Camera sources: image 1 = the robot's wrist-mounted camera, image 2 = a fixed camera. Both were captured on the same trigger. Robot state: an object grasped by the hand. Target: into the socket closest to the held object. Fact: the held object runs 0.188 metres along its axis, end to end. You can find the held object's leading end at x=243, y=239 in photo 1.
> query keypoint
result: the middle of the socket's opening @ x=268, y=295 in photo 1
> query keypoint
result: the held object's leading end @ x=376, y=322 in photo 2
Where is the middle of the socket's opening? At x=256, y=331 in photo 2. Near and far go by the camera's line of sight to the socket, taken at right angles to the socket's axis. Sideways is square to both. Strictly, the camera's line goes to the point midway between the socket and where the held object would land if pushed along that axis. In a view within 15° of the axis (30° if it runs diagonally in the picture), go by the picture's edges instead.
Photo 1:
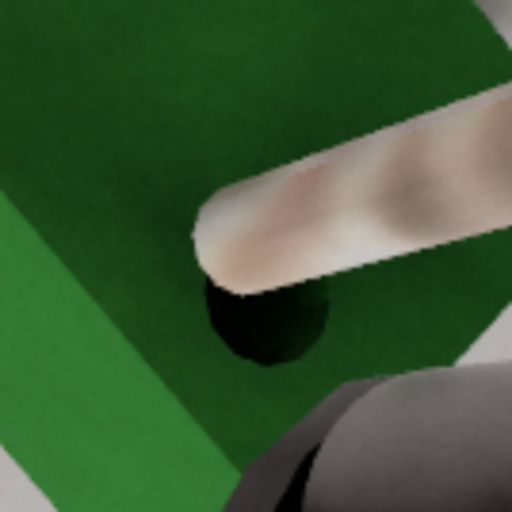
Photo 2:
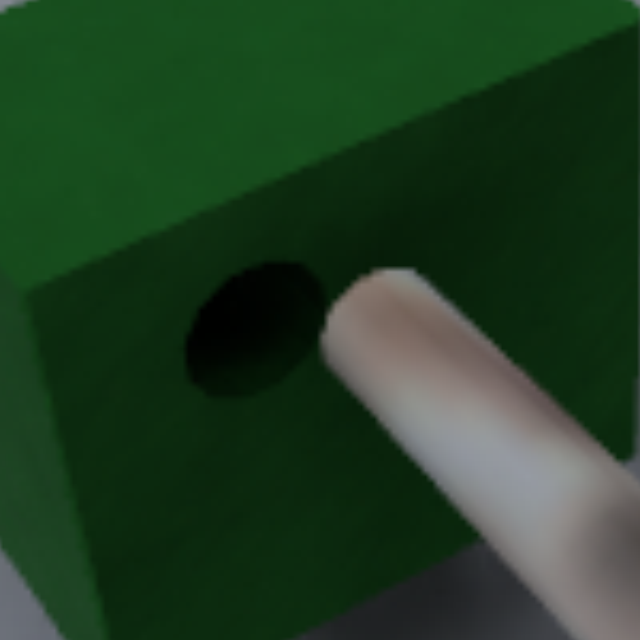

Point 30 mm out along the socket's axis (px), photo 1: x=473, y=238
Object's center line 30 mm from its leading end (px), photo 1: x=459, y=171
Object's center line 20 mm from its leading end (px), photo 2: x=555, y=504
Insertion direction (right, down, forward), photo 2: [-0.48, -0.55, 0.69]
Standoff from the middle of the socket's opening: 5.8 mm
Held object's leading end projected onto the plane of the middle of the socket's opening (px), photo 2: x=330, y=277
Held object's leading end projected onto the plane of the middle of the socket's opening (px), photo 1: x=207, y=251

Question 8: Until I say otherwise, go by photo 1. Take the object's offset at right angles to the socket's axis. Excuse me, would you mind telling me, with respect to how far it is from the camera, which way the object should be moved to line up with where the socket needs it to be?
Farther from the camera

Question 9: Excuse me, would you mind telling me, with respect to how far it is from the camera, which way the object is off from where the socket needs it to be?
Too near the camera
